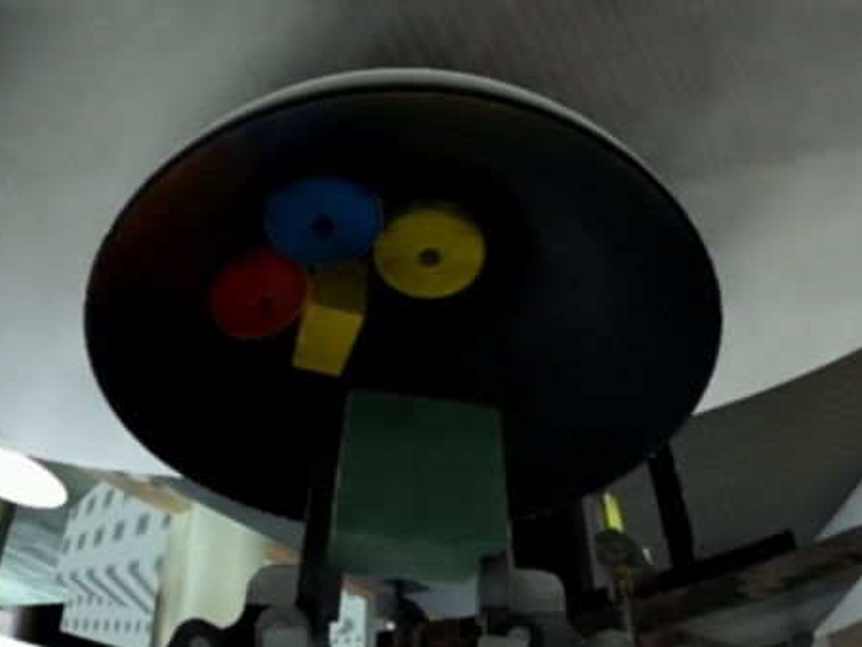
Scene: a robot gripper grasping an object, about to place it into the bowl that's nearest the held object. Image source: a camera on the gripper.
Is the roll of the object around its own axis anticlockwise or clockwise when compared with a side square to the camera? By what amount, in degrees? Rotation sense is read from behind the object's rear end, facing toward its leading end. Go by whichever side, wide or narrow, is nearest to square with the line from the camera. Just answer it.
Clockwise, 10.5°
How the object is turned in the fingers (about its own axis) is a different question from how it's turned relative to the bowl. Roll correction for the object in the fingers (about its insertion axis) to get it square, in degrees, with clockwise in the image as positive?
-14.4°
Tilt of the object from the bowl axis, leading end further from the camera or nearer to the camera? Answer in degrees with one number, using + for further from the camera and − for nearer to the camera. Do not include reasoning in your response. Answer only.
0.2
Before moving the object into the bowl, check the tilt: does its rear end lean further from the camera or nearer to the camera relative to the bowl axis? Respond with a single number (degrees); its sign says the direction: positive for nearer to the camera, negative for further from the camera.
0.2
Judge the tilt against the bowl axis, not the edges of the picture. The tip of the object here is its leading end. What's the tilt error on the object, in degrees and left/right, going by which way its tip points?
2.0° right
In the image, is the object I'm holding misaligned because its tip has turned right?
Yes
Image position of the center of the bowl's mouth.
(403, 418)
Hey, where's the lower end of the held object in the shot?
(414, 431)
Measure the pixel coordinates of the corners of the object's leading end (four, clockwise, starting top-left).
(349, 385), (500, 407), (464, 467), (340, 452)
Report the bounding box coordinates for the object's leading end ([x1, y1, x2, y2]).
[340, 385, 500, 467]
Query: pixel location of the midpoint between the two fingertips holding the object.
(408, 473)
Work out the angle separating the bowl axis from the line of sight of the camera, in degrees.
55.2°
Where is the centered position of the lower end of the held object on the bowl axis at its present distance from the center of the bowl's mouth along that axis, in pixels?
(403, 429)
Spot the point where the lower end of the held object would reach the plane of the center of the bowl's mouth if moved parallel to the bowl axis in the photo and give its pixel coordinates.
(413, 419)
